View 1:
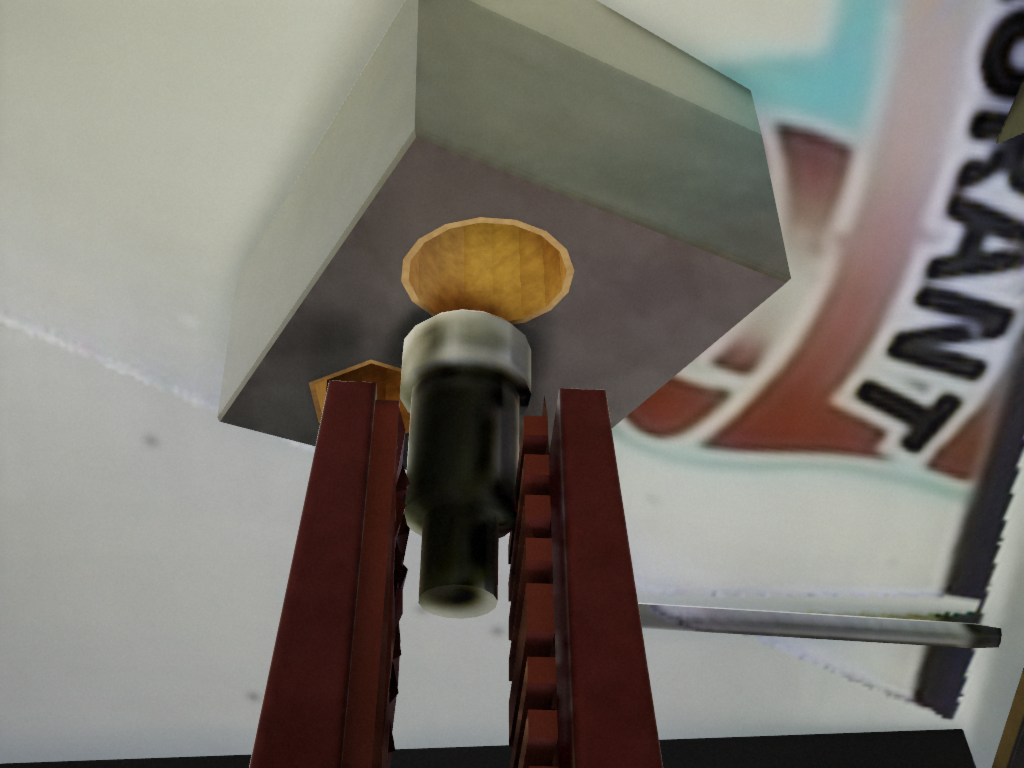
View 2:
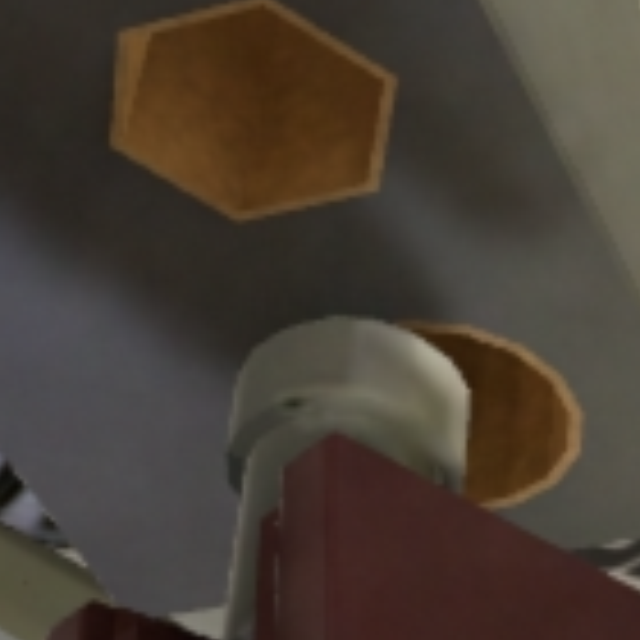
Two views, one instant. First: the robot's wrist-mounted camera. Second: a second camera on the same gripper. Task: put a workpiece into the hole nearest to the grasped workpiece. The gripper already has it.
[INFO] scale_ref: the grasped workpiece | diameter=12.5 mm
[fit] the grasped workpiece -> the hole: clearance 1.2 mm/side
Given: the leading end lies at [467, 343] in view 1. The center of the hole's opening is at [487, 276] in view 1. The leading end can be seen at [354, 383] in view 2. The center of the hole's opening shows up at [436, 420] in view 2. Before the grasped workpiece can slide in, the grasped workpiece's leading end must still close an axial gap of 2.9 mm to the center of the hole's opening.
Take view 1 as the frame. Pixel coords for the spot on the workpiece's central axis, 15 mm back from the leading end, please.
[462, 473]
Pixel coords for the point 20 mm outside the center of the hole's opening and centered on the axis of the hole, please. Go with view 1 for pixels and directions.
[490, 455]
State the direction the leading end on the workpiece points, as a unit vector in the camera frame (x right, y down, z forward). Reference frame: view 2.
[0.10, -0.71, 0.70]
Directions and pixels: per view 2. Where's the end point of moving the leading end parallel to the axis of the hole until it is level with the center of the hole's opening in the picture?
[360, 344]
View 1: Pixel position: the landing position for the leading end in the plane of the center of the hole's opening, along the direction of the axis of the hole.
[467, 320]
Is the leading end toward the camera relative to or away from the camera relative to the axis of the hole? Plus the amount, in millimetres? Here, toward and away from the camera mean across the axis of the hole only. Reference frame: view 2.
toward, 5.5 mm
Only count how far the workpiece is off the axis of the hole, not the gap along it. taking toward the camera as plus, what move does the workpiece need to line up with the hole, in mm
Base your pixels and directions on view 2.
-5.5 mm
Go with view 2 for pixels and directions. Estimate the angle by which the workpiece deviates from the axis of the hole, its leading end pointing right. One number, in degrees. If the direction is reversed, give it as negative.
-2
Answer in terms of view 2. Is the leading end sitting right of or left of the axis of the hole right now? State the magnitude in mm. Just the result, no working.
left, 4.8 mm
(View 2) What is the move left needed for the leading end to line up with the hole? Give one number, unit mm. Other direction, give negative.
-4.8
